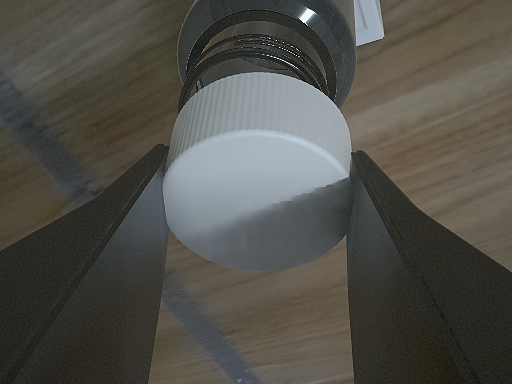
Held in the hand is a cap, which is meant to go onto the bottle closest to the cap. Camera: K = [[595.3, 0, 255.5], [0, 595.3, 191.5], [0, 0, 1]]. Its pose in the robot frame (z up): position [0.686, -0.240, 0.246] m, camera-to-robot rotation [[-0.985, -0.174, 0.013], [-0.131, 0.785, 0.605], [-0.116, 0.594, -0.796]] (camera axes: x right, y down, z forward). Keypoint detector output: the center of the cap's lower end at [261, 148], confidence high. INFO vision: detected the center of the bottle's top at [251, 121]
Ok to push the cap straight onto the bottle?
No. Swing the cap's rear end 5° to the left and 6° nearer to the camera, pivoting on its leading end. Shift the cap 3.2 mm to the left and 1.3 mm nearer to the camera. Then push it straight on.
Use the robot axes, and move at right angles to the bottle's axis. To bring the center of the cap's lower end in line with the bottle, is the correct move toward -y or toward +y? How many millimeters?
1.4 mm -y
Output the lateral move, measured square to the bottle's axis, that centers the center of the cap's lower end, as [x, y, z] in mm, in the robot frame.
[3.2, -1.4, 0.0]
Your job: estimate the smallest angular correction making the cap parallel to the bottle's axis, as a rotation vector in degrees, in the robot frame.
[6, 5, 0]
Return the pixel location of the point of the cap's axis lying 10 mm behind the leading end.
[259, 180]
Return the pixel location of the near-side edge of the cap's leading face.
[279, 73]
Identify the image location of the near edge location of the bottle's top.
[266, 51]
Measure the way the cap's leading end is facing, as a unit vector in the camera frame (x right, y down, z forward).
[0.04, -0.69, 0.72]
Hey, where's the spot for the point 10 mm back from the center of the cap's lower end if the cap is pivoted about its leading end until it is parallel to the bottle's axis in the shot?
[255, 175]
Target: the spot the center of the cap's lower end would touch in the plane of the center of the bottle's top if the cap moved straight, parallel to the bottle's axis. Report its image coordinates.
[264, 129]
